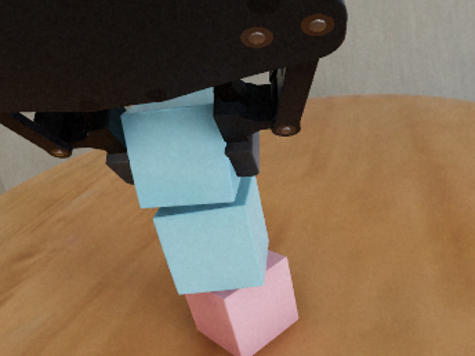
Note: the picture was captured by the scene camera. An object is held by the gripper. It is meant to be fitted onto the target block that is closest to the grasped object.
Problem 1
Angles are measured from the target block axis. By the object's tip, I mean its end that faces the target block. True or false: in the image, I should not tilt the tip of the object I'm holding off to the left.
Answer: True
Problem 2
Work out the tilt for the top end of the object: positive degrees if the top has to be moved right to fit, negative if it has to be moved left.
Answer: -4°
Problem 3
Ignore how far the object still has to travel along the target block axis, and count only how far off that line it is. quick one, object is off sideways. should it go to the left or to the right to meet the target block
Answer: to the right
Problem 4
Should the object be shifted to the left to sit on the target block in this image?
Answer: No
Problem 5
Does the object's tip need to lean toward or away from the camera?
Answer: It needs to lean toward the camera.
